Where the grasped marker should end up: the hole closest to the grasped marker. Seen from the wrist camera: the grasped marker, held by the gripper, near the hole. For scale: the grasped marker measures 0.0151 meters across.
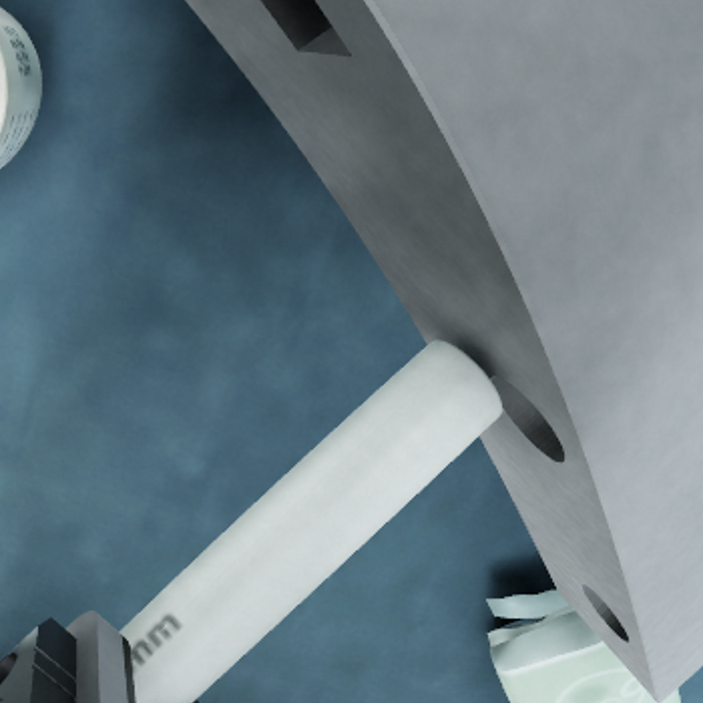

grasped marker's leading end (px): (467, 376)
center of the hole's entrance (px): (527, 419)
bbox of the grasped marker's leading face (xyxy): [431, 338, 504, 415]
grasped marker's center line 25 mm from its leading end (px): (349, 485)
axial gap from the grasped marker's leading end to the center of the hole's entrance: 2.9 mm
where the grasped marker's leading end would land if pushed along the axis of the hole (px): (481, 365)
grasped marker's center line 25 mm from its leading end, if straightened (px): (344, 481)

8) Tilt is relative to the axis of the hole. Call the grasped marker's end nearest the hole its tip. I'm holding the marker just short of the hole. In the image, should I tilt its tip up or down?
Down

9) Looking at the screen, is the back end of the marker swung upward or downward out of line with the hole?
downward

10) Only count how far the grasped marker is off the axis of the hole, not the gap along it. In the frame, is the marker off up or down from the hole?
up

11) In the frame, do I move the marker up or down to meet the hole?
down

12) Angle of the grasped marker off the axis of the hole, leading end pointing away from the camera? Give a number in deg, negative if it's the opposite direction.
7
